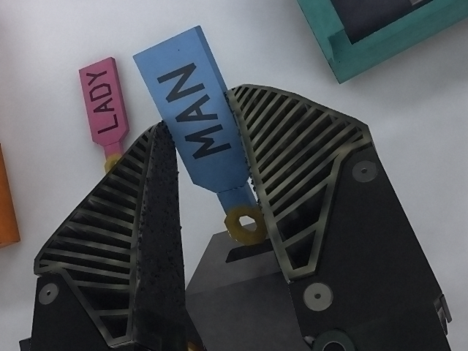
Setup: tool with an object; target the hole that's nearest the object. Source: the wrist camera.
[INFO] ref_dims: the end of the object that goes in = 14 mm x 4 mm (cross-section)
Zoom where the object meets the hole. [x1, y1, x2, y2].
[170, 90, 380, 300]
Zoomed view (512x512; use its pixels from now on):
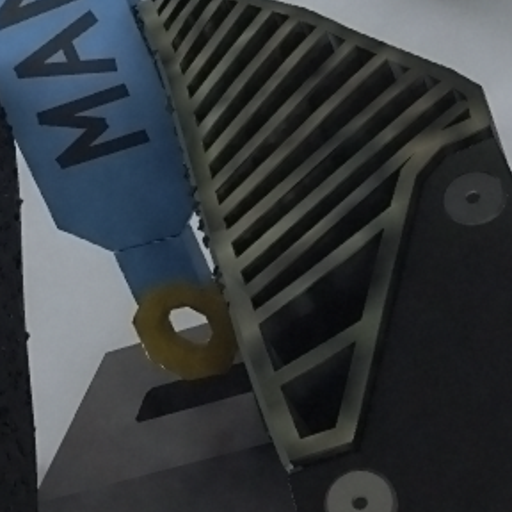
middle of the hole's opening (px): [205, 388]
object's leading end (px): [211, 370]
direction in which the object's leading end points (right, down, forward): [0.39, 0.88, 0.28]
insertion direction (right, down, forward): [0.38, 0.89, 0.26]
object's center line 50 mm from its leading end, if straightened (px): [55, 14]
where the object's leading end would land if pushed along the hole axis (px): [224, 399]
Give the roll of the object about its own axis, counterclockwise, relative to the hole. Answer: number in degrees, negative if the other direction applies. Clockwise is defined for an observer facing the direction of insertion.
-10
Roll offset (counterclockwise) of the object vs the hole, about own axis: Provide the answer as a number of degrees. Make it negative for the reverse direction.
-10
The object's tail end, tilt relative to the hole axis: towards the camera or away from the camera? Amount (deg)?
towards, 1°
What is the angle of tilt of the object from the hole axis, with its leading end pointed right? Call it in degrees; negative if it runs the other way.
1
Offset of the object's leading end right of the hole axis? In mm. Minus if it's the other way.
1.7
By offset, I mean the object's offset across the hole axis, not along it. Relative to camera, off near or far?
Near
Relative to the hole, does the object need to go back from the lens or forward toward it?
Back from the lens, 5.9 mm.
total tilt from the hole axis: 1°
